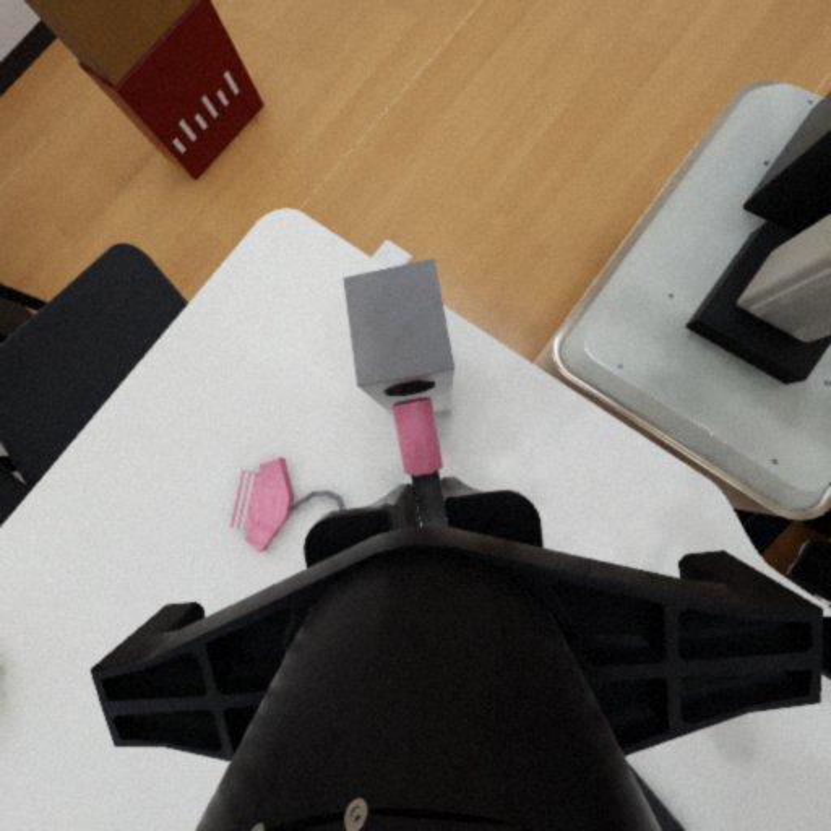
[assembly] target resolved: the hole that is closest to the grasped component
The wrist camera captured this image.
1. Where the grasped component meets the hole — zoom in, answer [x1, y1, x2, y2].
[330, 310, 580, 560]
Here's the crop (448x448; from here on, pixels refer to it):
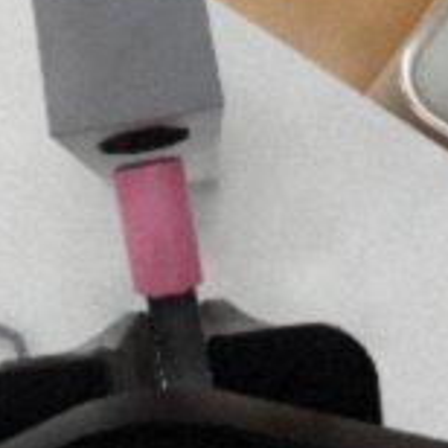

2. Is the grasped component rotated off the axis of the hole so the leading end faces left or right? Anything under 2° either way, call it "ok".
ok

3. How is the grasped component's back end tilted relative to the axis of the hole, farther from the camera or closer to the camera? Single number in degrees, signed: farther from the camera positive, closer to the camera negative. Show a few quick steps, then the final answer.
If it were straight, the grasped component would be seen about 78° from end-on
It's seen about 94° from end-on
Its back end leans 94 - 78 = 16° farther from the camera, so its leading end points closer to the camera
Final answer: 16
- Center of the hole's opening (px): (143, 141)
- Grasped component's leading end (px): (147, 161)
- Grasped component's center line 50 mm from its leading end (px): (179, 337)
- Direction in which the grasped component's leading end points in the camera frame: [-0.18, -0.98, -0.12]
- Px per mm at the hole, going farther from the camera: 1.0
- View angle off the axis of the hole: 76°
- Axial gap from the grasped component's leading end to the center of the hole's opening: 4.5 mm
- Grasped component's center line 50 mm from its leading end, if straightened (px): (177, 352)
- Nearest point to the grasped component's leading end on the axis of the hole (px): (146, 158)
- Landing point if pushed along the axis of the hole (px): (144, 146)
